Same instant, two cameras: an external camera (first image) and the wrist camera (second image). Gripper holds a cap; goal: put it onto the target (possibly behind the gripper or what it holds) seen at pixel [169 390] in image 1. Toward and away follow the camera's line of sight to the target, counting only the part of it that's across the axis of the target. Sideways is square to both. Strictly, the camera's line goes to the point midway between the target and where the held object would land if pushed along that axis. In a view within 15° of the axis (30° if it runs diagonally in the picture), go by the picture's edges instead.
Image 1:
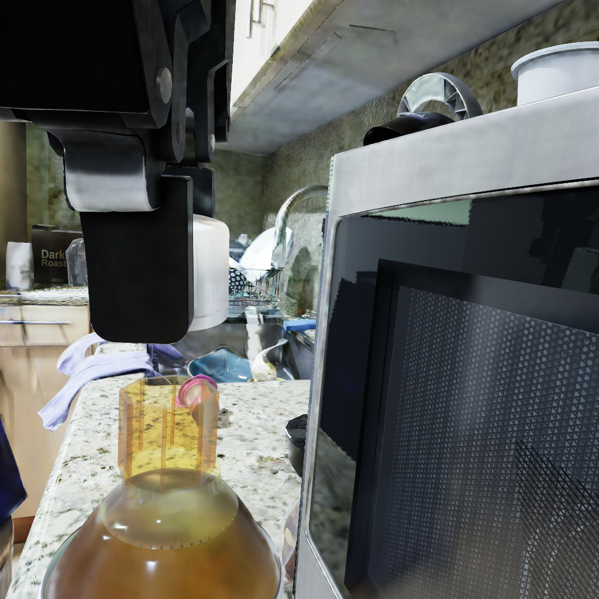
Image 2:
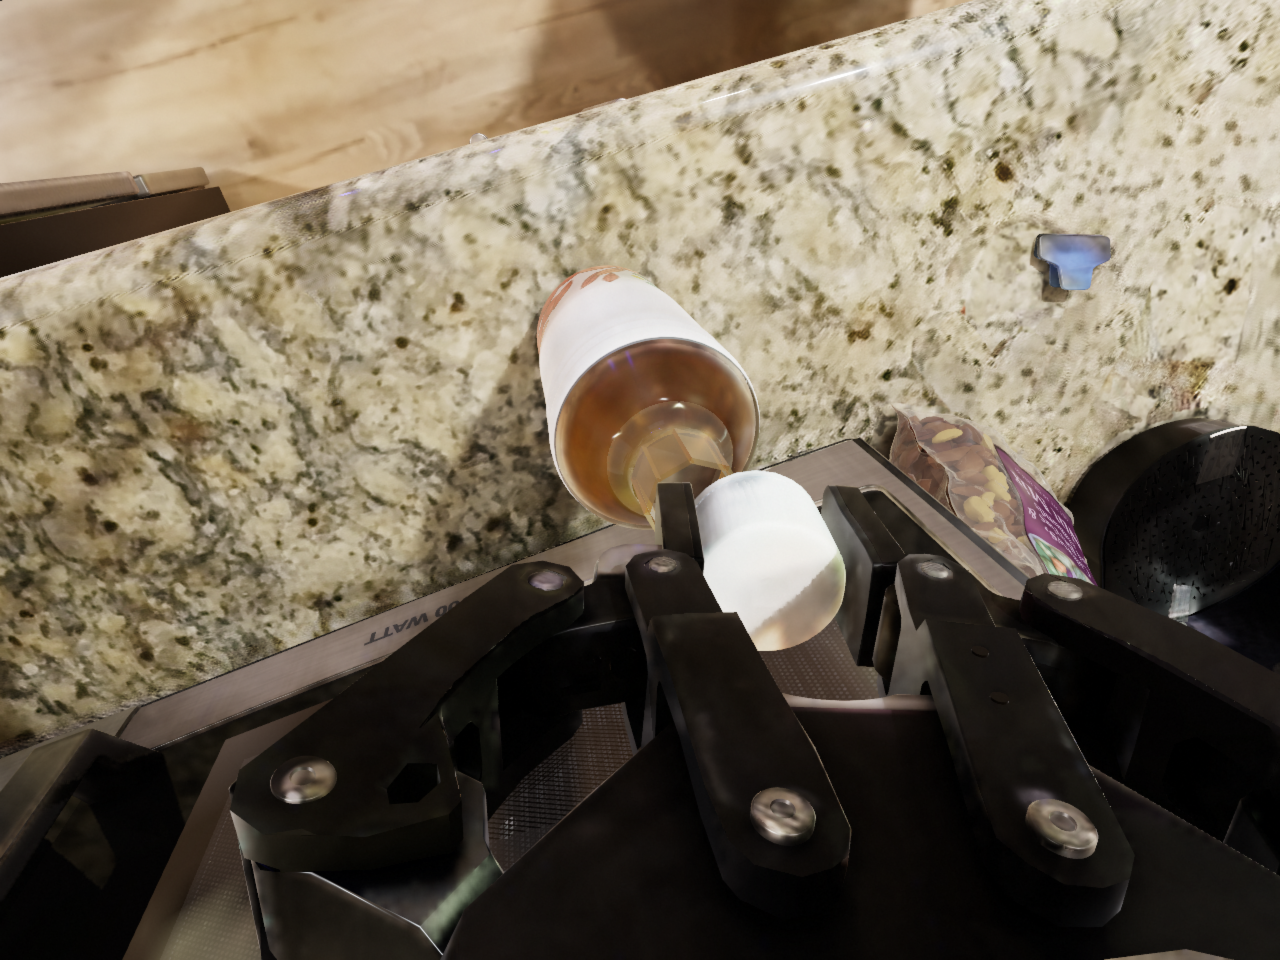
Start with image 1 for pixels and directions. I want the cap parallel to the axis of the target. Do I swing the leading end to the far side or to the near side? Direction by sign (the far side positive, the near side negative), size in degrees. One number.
-9
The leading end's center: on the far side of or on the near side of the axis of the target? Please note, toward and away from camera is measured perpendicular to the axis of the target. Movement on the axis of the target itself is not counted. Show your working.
Image 1: leading end at [171, 310], target at [169, 390]
Image 2: leading end at [751, 533], target at [695, 505]
Let g be the gap along the axis, d the offset away from image 1's camera, and s the offset to the right in image 1
s ≈ -0.4 mm
In image 1 it looks 21.4 mm out along the axis: 0.93 g + 0.36 d = 21.4
In image 2 it looks 8.0 mm across the axis (right is positive): 0.96 d - 0.27 s = 8.0
Solving: g = 19.8 mm, d = 8.2 mm
So: far side
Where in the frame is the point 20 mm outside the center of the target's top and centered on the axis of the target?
[172, 315]
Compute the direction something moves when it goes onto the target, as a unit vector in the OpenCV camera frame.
[-0.08, 0.98, 0.15]
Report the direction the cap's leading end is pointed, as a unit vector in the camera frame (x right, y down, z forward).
[-0.13, 0.94, 0.30]
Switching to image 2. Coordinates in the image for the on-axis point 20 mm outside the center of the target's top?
[716, 544]
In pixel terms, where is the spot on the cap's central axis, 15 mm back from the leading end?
[761, 569]
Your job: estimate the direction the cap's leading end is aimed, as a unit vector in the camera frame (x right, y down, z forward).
[0.00, -0.43, 0.90]
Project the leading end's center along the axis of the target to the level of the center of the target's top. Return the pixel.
[727, 495]
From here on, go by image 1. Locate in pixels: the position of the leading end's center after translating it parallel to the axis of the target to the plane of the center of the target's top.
[168, 379]
